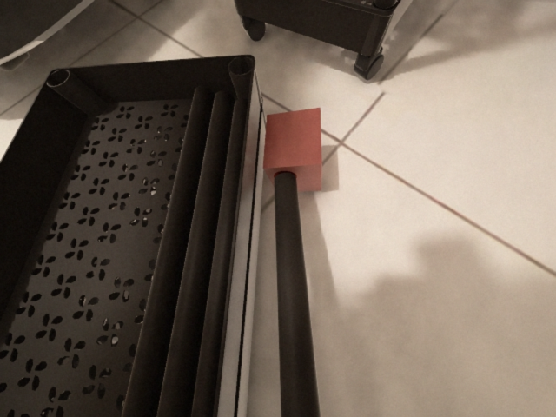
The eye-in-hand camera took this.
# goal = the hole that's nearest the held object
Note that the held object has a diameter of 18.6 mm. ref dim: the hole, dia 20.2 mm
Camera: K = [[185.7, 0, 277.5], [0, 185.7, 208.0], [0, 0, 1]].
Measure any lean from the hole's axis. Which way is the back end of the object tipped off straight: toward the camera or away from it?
The back end is tipped toward the camera.

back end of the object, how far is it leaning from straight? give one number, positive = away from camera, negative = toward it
-12°

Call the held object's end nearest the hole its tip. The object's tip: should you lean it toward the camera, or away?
toward

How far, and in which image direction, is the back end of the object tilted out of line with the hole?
5° to the right

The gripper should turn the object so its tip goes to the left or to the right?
So the tip goes to the right.

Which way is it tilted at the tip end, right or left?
left

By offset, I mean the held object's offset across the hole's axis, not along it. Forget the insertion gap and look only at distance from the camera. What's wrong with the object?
Too close to the camera.

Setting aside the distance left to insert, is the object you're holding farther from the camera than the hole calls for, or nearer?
Nearer

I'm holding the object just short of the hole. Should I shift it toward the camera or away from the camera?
I should shift it away from the camera.
